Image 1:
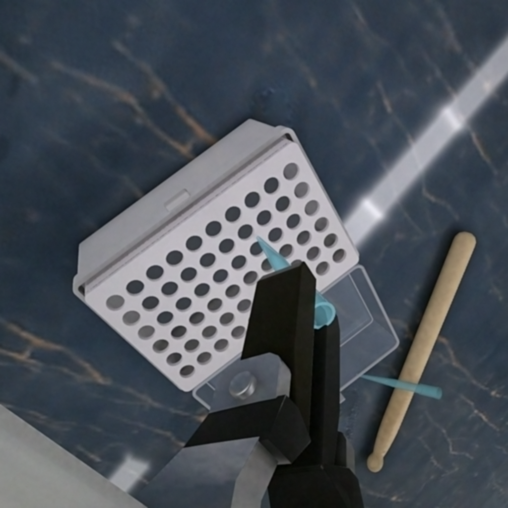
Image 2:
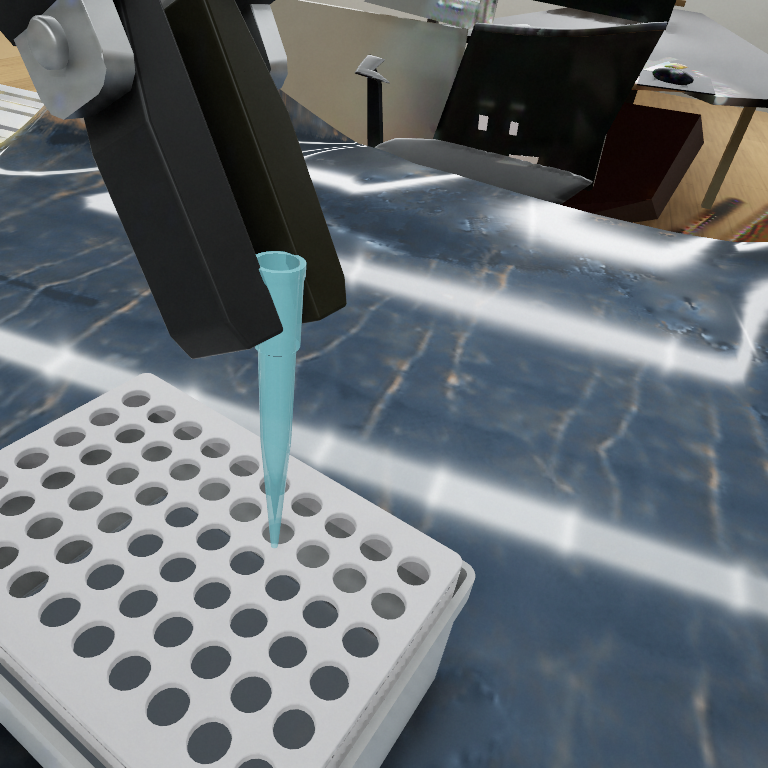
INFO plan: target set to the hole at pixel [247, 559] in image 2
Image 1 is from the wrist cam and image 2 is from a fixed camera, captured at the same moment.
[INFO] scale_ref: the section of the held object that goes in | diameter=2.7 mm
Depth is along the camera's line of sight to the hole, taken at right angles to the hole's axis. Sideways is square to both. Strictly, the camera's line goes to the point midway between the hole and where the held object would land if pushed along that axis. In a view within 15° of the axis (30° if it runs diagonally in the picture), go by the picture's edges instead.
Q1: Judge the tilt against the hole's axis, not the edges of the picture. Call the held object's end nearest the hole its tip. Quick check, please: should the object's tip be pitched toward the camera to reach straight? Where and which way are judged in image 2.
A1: No

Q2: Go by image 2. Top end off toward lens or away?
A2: away

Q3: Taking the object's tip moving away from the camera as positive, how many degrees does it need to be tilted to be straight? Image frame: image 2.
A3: 4°

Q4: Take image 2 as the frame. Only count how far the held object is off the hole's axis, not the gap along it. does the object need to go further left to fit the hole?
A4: yes

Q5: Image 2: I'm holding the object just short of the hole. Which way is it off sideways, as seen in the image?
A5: Right.

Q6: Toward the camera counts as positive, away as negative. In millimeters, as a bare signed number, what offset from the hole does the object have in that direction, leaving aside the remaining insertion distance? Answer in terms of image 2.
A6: -2.3

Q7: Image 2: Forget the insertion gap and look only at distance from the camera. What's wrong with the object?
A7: Too far from the camera.
